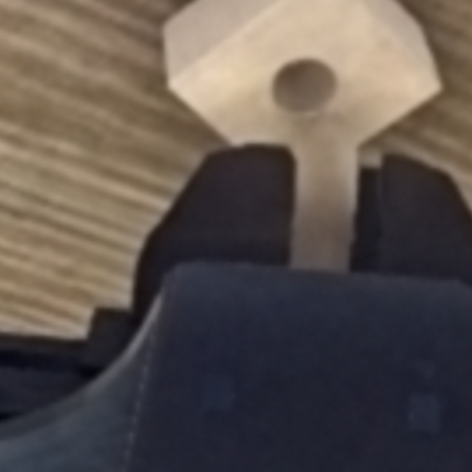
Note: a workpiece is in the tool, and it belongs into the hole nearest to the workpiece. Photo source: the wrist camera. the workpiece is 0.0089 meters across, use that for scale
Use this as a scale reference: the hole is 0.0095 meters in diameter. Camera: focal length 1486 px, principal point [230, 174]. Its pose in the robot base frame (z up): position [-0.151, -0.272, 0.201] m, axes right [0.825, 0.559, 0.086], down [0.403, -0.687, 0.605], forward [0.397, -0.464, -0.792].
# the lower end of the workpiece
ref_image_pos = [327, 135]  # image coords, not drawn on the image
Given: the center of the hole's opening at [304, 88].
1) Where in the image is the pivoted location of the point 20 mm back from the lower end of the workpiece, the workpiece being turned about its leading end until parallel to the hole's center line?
[347, 218]

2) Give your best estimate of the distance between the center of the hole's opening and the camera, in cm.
22.2 cm

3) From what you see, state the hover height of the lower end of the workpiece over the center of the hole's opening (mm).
2

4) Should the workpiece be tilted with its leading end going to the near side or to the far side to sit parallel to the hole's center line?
Near side

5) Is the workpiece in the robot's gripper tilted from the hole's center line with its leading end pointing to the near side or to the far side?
Far side

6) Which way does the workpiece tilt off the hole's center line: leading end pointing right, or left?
Right

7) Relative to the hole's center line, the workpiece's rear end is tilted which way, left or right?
Left

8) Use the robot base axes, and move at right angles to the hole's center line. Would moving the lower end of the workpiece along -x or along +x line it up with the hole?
-x

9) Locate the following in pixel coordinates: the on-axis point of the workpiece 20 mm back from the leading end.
[323, 207]

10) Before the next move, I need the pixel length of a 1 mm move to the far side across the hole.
5.5

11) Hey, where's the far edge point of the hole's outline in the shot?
[310, 114]

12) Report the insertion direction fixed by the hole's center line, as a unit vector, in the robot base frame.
[0.00, 0.00, -1.00]

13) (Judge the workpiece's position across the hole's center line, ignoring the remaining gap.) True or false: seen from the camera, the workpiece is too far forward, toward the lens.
False

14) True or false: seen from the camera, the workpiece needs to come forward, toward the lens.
True
